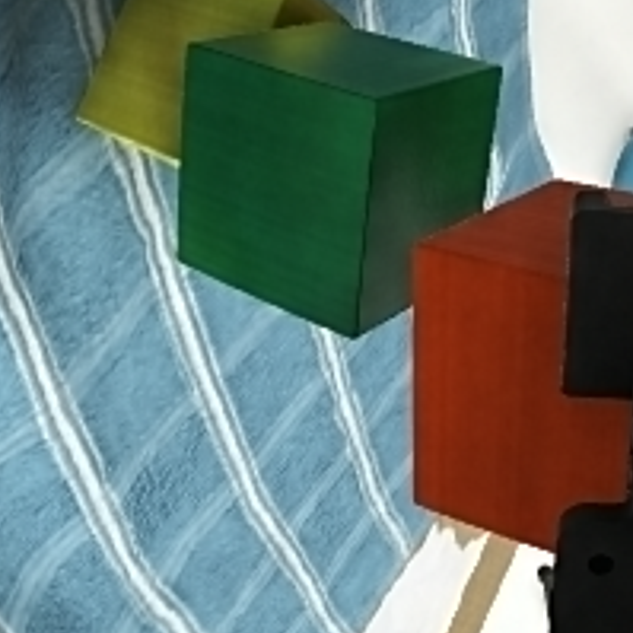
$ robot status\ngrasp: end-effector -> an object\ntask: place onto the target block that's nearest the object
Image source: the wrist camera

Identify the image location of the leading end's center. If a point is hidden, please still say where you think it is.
[486, 333]
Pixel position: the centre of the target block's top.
[434, 196]
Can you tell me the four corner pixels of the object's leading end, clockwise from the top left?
[410, 242], [554, 176], [543, 399], [410, 505]
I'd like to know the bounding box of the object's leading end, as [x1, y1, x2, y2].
[410, 176, 554, 505]
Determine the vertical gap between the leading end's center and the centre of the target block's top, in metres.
0.0260 m
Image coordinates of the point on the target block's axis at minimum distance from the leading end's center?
[545, 231]
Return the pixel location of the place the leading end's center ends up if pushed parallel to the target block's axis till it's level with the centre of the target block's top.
[371, 290]
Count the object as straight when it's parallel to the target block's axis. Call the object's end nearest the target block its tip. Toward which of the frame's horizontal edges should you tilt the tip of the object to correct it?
Toward the top edge
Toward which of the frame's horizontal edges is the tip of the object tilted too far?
Toward the bottom edge
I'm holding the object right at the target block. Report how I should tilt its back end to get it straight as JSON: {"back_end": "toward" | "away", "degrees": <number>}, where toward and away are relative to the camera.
{"back_end": "away", "degrees": 5}
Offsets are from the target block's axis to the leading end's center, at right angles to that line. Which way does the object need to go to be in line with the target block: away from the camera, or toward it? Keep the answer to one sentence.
It needs to go away from the camera.
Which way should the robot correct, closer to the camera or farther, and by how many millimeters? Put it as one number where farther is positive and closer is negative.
+12.4 mm
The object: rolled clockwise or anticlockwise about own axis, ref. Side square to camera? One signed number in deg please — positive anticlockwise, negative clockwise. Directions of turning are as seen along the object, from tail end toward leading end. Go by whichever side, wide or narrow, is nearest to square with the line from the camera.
27
